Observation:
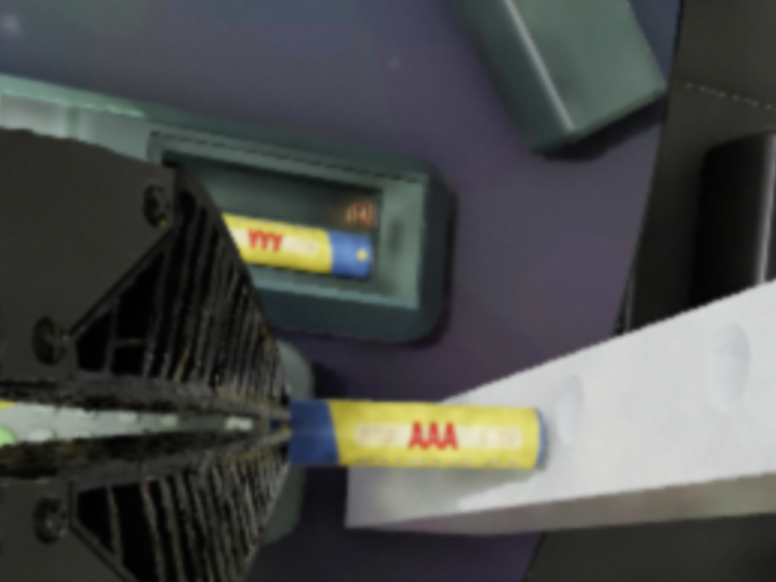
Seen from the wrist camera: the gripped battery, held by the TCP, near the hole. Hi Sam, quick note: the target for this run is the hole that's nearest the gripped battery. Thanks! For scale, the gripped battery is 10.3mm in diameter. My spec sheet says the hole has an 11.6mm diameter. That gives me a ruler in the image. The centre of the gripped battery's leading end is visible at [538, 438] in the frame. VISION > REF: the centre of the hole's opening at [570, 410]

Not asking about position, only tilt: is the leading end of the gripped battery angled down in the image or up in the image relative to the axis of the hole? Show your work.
Leading end at [538, 438]
30 mm back along its center line: [353, 433]
If it were straight, that would be at [359, 421]
The difference has a component of 13.4 px down in the image
At about 6.33 px/mm, that's 13.4 / 6.33 = 2.1 mm
Its rear end leans asin(2.1 / 30) = 4° that way, so its leading end points up in the image
Answer: up
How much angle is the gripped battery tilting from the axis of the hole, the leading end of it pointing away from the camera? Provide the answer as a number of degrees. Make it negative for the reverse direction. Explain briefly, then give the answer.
If it were straight, the gripped battery would be seen about 68° from end-on
It's seen about 77° from end-on
Its rear end leans 77 - 68 = 9° away from the camera, so its leading end points towards the camera
Answer: -9
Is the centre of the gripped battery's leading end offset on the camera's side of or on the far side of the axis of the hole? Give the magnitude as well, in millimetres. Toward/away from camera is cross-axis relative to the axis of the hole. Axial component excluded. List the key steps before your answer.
Leading end at [538, 438], hole at [570, 410]
Gap along the axis ≈ 2.1 mm
Pushed straight in, it lands at [550, 439]
Its miss has a component of 16.4 px away from the camera
Scale that way ≈ 2.32 px/mm
Offset = 16.4 / 2.32 = 7.1 mm
Answer: 7.1 mm to the far side
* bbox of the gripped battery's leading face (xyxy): [532, 407, 546, 469]
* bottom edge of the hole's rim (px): [566, 445]
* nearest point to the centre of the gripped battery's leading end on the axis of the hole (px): [558, 408]
